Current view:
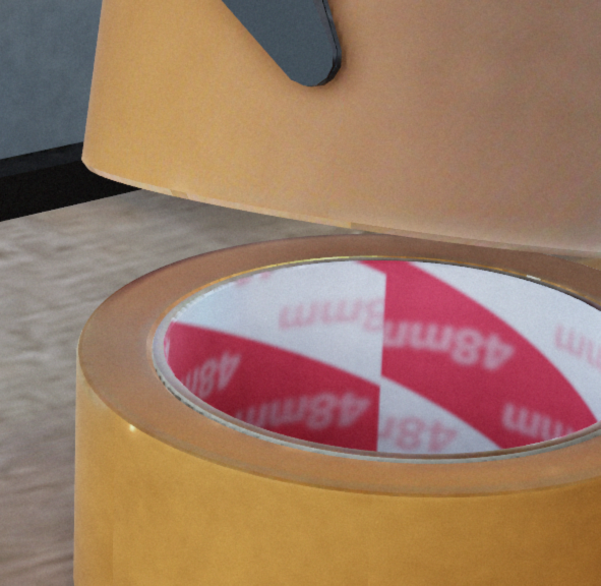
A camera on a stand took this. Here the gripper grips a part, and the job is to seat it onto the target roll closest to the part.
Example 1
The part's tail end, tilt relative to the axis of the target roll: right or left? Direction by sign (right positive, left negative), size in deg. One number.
5
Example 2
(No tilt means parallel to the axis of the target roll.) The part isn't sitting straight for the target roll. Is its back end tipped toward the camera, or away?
Away
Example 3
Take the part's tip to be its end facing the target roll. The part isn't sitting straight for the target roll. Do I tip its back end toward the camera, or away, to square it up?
Toward
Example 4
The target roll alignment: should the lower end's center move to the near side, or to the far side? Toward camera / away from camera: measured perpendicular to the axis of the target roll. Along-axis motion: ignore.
near side
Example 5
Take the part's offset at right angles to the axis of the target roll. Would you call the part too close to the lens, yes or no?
No
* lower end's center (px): (408, 208)
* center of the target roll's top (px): (401, 350)
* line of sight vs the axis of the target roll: 66°
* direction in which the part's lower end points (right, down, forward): [-0.13, 0.98, 0.12]
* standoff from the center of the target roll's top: 24.2 mm
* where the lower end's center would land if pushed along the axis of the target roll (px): (401, 349)
